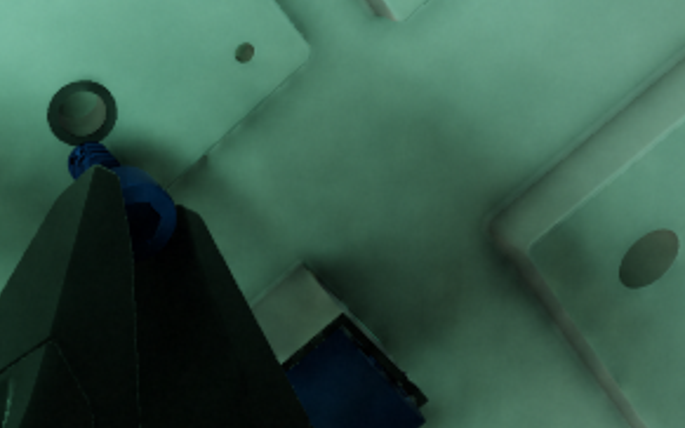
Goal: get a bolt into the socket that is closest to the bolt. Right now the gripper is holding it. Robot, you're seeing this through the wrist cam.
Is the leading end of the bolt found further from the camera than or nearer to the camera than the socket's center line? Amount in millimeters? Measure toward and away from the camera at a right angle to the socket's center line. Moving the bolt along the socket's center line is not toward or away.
Further, 8.2 mm
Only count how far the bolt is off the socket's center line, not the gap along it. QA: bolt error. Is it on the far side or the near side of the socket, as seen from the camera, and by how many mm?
Far side, 8.2 mm
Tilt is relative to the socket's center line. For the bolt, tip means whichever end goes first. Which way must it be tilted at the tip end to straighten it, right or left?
right
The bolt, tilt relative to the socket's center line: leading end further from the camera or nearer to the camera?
Further
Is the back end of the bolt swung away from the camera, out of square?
No
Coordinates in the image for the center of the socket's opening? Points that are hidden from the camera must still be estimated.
[82, 114]
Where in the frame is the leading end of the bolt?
[88, 160]
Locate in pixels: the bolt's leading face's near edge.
[80, 141]
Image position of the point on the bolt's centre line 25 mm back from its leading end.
[130, 215]
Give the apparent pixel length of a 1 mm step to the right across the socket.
5.6
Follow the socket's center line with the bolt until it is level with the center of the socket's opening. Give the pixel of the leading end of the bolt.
[86, 157]
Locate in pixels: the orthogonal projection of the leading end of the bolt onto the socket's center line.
[84, 117]
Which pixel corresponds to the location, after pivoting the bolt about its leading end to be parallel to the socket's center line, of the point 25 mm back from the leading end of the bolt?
[114, 228]
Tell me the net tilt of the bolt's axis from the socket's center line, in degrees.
7°
